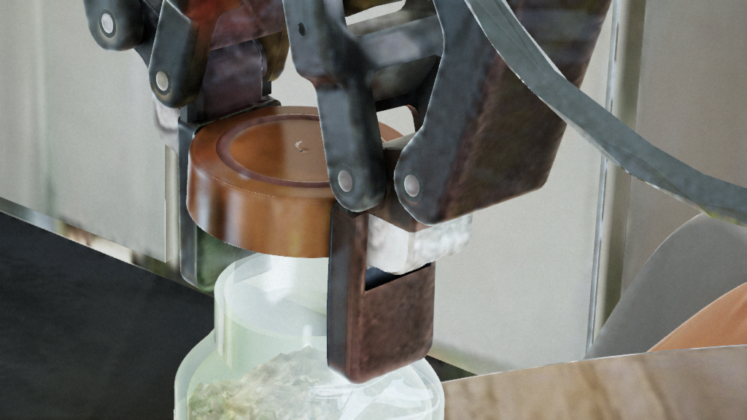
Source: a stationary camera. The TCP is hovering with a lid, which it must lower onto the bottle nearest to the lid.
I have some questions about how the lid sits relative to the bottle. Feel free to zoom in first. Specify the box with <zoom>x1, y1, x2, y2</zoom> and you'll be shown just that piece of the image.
<zoom>110, 60, 470, 420</zoom>
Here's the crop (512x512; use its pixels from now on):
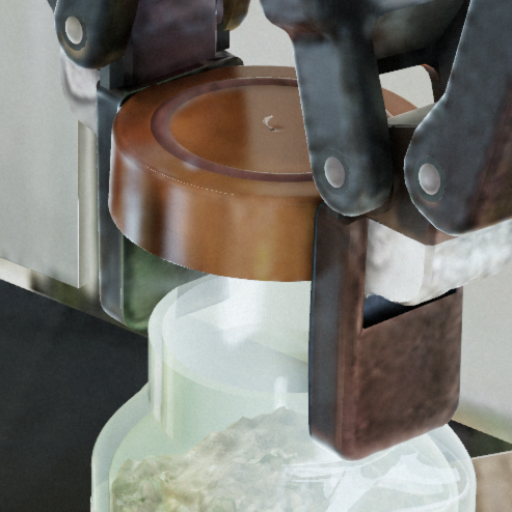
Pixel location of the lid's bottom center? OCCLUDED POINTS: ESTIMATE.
(271, 209)
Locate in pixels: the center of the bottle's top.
(286, 328)
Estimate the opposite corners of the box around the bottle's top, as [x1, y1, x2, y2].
[147, 261, 423, 400]
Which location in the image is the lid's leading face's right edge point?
(437, 217)
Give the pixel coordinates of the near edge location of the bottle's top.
(285, 401)
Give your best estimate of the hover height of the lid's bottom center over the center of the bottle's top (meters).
0.0206
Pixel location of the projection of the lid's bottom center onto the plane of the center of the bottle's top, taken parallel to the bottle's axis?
(269, 339)
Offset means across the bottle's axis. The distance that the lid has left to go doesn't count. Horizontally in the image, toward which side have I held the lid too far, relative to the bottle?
The left.
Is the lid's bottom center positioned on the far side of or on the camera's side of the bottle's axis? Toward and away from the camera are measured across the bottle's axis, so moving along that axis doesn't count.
camera's side
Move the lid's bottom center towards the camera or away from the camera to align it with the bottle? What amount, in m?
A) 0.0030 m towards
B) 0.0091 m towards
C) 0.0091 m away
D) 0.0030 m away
D
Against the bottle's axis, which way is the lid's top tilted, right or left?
right
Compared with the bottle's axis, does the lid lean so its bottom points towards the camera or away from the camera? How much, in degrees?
4 degrees towards
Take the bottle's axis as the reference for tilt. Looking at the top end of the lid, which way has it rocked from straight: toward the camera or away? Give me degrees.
Away from the camera, 4°
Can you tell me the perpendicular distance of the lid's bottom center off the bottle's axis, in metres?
0.0037
